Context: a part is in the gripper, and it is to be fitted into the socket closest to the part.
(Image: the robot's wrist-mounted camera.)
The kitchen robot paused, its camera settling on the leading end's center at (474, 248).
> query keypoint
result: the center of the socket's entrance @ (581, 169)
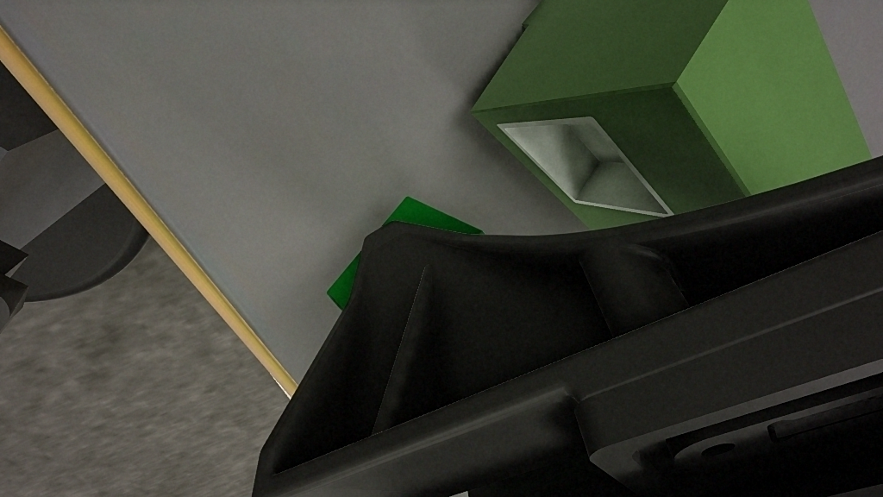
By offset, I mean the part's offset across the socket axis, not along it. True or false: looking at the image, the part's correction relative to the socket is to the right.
True

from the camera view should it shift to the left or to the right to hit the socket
to the right

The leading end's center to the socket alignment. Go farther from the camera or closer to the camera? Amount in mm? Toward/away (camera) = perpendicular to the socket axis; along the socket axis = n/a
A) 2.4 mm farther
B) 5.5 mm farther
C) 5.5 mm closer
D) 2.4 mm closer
C

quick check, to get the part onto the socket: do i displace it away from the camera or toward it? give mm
toward the camera, 5.5 mm

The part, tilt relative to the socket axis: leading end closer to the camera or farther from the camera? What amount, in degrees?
4 degrees farther

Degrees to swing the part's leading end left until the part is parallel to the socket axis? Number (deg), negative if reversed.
5

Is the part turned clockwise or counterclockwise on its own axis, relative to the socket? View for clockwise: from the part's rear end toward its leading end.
Clockwise

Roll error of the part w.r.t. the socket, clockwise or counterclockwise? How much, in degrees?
13 degrees clockwise

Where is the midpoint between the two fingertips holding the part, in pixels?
(420, 264)

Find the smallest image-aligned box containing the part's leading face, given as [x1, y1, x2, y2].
[406, 194, 544, 303]

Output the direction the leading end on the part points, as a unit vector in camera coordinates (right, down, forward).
[0.62, -0.77, 0.13]

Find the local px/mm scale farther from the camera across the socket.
1.3

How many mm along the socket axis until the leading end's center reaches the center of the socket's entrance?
37.0 mm

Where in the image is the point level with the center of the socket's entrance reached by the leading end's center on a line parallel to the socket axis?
(538, 151)

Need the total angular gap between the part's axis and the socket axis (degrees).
6
